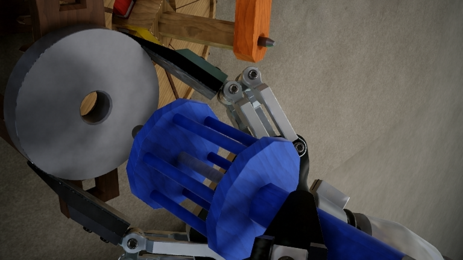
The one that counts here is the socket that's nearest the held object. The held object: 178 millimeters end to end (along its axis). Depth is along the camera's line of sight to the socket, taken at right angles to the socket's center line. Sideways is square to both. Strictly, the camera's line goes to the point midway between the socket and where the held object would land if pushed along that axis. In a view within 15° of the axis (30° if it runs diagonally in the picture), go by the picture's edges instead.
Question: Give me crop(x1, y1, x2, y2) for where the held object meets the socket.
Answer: crop(60, 40, 190, 170)
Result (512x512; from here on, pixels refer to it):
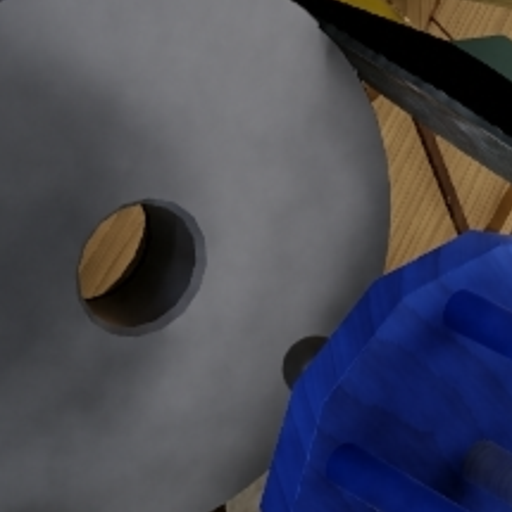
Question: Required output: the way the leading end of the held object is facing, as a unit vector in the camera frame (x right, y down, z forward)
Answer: [-0.74, -0.35, 0.57]
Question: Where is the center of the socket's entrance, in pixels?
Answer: (142, 267)
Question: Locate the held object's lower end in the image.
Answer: (295, 357)
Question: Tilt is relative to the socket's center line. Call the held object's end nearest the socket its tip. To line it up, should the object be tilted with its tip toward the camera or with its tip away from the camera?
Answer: Tilt it 3° with its tip away from the camera.
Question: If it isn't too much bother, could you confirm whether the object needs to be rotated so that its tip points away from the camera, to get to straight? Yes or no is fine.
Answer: Yes
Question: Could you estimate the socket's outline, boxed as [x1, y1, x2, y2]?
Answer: [81, 203, 201, 331]
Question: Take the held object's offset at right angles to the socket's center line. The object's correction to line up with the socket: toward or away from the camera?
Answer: Toward
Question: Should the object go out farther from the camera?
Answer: No
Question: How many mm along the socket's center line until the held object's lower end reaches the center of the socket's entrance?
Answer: 31 mm
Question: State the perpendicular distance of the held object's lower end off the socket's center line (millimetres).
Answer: 3
